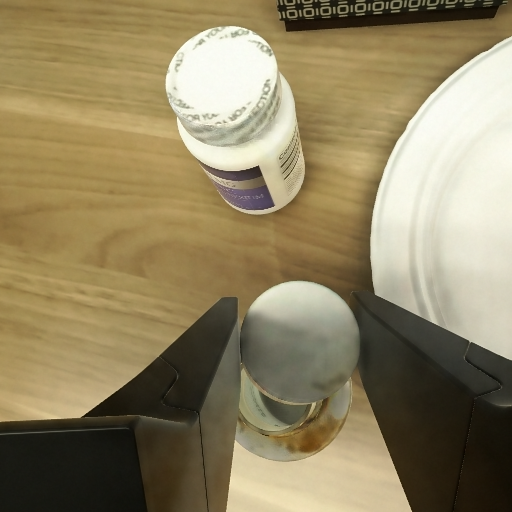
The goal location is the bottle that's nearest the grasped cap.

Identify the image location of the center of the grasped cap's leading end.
[296, 344]
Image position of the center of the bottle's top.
[271, 391]
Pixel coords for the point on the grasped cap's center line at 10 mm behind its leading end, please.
[299, 340]
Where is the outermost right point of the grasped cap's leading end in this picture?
[353, 345]
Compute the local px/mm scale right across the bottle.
3.8
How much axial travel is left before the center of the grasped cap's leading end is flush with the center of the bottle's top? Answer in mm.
Hard to tell when looking along the axis: about 10 to 23 mm. A side view would help.
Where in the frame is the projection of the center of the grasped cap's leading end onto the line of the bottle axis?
[264, 394]
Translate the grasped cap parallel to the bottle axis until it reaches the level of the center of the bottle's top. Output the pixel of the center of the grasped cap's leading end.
[300, 346]
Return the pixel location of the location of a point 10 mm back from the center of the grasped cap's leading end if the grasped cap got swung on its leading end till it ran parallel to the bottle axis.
[292, 342]
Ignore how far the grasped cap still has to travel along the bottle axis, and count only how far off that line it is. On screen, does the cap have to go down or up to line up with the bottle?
Down
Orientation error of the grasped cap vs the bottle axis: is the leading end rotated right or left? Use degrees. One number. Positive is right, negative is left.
-10
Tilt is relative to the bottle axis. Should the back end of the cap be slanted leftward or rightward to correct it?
It should be slanted leftward.
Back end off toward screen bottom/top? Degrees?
Toward screen top, 3°
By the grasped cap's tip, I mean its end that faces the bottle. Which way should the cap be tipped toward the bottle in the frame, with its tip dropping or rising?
rising
